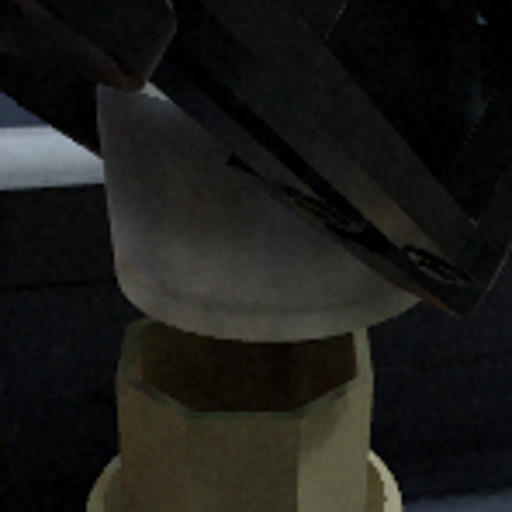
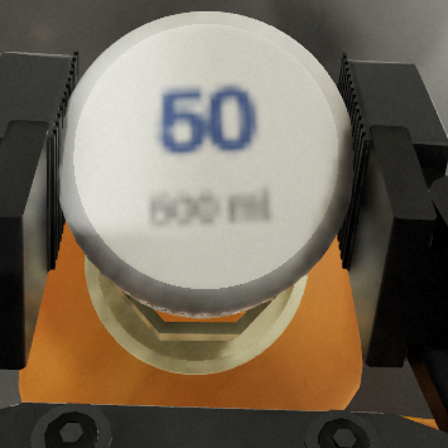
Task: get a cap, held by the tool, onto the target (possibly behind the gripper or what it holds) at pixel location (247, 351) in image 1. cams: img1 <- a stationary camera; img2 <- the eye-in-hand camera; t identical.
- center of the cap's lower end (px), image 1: (281, 259)
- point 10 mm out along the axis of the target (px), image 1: (247, 261)
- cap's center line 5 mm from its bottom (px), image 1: (279, 214)
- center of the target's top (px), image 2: (203, 232)
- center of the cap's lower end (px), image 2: (204, 180)
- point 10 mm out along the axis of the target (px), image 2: (206, 219)
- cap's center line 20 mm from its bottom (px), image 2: (207, 150)
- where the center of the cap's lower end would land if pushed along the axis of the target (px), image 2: (201, 193)
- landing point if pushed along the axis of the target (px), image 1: (280, 332)
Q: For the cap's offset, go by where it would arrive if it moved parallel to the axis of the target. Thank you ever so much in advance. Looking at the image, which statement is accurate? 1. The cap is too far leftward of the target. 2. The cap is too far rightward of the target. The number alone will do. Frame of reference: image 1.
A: 2
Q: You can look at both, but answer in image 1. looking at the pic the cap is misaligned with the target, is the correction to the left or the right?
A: to the left
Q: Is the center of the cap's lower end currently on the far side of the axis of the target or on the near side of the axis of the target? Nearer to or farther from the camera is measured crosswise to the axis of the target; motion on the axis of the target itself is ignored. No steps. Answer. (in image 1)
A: far side
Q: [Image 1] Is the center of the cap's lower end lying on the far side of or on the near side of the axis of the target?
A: far side
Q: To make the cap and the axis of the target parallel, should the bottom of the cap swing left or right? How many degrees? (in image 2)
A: left, 1.4 degrees
